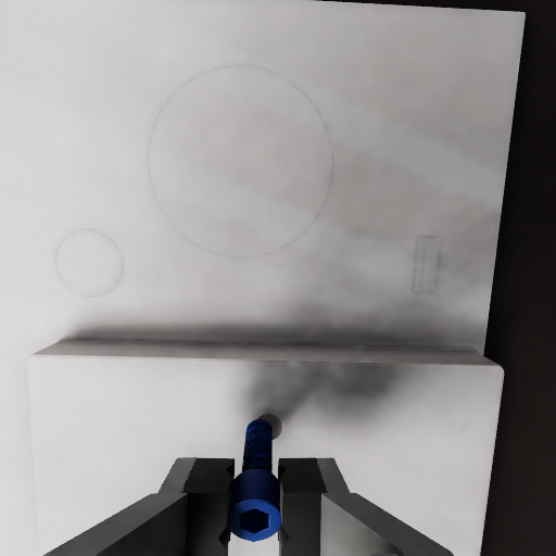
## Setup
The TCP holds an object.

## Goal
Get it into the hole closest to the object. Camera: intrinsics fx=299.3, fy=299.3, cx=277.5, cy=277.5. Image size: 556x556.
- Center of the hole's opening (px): [268, 427]
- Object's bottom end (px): [259, 428]
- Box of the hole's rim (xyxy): [254, 414, 282, 440]
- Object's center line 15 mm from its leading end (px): [257, 470]
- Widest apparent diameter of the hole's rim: 28 px
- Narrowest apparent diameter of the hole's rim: 26 px
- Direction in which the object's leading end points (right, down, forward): [-0.02, -0.25, 0.97]

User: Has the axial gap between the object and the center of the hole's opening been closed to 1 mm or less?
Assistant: Yes
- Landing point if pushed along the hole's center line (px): [259, 426]

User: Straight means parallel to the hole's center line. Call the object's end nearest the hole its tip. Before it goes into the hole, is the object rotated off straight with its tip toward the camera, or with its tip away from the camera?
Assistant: It's rotated with its tip toward the camera.

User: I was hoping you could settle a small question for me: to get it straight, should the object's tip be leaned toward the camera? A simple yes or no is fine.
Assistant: No

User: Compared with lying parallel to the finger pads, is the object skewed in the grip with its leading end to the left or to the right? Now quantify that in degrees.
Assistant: 1.0 deg right

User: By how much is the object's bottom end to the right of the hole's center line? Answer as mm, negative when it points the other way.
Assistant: -2.9

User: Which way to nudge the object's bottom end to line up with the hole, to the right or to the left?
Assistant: Right
